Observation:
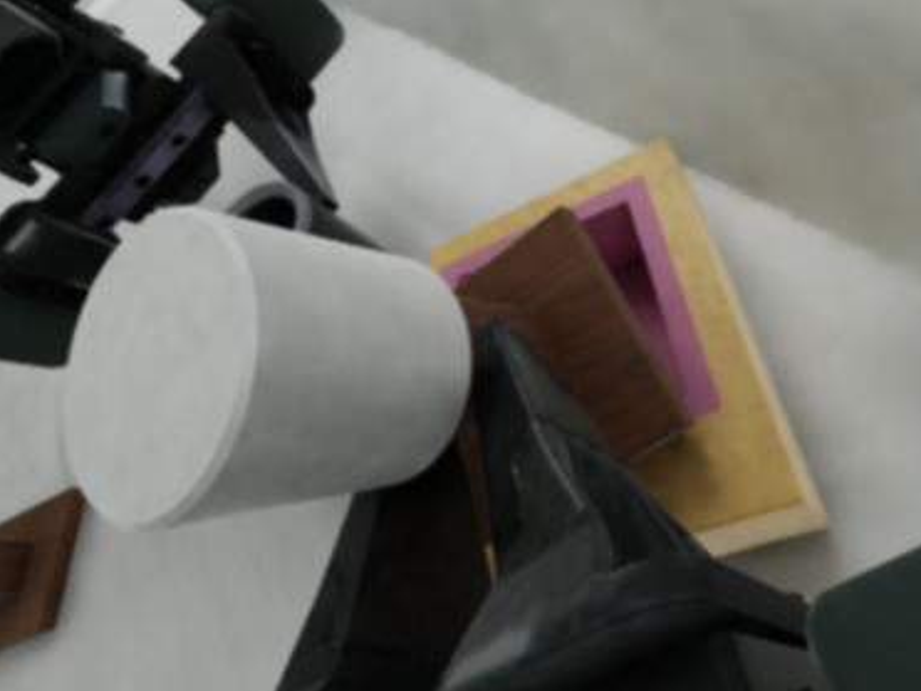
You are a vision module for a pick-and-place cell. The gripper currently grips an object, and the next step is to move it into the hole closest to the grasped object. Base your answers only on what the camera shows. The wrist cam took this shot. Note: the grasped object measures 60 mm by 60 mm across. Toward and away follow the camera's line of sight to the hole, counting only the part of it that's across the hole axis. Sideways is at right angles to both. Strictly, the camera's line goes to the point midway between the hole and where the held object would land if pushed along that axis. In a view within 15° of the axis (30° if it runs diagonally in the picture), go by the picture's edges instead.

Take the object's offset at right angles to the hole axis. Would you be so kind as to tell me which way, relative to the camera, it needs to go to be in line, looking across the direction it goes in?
Away from the camera
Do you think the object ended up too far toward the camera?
Yes
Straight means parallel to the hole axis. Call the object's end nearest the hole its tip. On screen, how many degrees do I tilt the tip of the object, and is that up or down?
15°, down
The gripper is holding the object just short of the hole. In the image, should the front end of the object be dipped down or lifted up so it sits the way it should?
down
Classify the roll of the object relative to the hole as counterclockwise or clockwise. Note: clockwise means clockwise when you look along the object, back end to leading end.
counterclockwise
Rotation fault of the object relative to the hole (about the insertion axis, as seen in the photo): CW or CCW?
CCW
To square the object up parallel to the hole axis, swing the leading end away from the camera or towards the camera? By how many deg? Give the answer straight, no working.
9 degrees towards
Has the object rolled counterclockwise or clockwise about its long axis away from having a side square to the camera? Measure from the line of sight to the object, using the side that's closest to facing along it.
counterclockwise
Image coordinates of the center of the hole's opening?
(554, 326)
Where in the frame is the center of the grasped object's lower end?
(536, 372)
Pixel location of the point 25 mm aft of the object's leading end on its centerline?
(478, 370)
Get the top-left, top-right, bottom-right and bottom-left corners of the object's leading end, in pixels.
(414, 334), (574, 210), (698, 422), (497, 542)
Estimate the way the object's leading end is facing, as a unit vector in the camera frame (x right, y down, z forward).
[0.49, 0.20, 0.85]
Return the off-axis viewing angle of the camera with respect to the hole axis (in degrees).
36
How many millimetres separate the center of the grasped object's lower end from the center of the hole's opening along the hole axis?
14 mm
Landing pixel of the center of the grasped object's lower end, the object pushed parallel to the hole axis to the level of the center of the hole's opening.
(562, 389)
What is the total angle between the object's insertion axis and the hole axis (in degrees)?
17
